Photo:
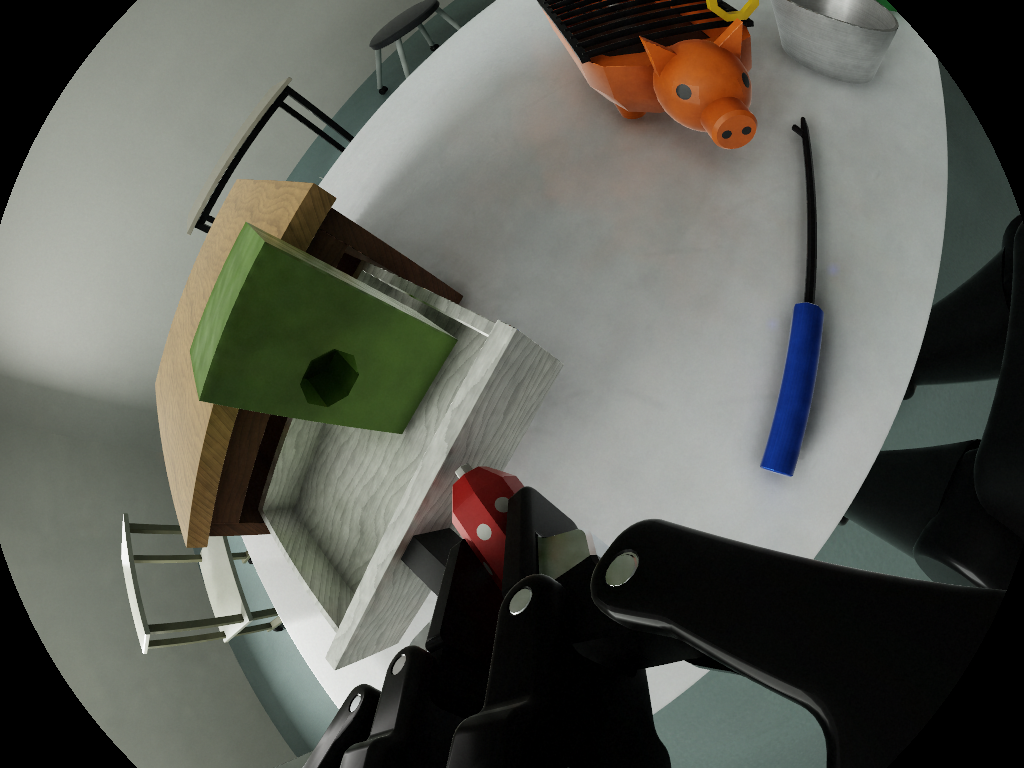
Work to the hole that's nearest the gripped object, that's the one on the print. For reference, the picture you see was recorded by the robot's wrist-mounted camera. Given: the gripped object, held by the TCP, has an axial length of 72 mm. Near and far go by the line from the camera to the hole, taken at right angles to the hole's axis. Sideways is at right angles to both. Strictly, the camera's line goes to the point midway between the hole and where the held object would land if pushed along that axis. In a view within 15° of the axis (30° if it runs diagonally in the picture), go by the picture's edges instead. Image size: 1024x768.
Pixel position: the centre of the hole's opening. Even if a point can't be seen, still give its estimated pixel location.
[330, 379]
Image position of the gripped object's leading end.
[462, 468]
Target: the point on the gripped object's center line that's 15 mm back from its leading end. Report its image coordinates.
[489, 507]
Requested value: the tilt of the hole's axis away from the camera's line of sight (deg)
40
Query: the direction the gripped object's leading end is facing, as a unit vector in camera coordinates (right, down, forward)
[-0.58, -0.68, 0.45]
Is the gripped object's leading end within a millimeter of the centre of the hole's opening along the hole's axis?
No
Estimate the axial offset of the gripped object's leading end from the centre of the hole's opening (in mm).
55.5
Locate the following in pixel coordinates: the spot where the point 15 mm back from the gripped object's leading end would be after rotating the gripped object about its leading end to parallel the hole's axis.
[496, 499]
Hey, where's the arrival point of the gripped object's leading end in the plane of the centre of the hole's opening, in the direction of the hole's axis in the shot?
[370, 378]
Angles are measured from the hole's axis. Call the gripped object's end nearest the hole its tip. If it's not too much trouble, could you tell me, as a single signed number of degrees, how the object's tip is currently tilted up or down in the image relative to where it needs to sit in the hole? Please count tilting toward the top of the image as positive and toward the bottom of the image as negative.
+12°
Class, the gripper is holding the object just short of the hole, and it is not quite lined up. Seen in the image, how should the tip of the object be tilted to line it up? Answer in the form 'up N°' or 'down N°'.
down 12°
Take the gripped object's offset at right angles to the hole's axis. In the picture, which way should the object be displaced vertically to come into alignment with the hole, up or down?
Down
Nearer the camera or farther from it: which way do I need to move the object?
Nearer the camera.
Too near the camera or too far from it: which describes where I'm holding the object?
Too far from it.
